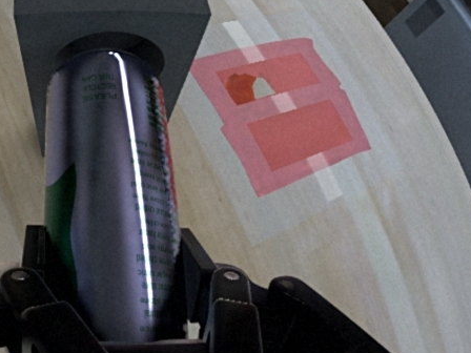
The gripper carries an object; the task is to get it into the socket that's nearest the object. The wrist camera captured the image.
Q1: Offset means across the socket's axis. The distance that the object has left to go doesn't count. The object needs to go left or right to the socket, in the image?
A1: Right
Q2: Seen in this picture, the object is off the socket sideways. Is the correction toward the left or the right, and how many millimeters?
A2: Toward the right, 3.2 mm
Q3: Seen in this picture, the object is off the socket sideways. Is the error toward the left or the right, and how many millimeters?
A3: Toward the left, 3.2 mm
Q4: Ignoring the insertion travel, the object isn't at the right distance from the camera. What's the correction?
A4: Move it farther from the camera.
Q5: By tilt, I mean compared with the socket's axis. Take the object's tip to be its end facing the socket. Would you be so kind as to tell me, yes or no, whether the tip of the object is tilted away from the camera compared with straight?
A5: Yes
